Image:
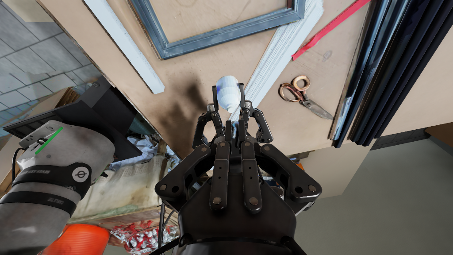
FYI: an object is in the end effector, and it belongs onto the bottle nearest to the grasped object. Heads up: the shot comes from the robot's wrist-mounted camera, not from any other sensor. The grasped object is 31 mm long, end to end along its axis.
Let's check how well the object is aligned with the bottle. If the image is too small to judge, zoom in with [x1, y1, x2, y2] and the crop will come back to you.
[190, 70, 290, 170]
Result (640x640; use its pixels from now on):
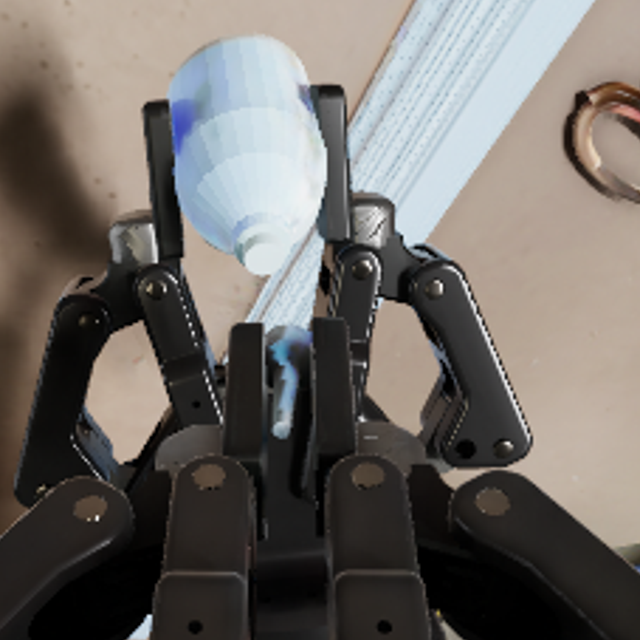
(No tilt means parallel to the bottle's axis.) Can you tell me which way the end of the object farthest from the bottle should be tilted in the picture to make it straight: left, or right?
Right
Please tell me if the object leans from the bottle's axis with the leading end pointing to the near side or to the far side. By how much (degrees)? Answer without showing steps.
Far side, 22.0 degrees
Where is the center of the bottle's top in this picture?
[264, 259]
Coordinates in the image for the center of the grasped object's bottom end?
[288, 354]
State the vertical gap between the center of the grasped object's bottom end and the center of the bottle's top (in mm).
30.9 mm
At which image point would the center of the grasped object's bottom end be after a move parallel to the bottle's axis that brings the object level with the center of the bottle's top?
[272, 257]
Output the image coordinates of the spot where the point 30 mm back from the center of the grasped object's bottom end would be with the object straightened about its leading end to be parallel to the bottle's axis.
[308, 471]
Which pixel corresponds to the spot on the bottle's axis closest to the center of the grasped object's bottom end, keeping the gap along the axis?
[280, 356]
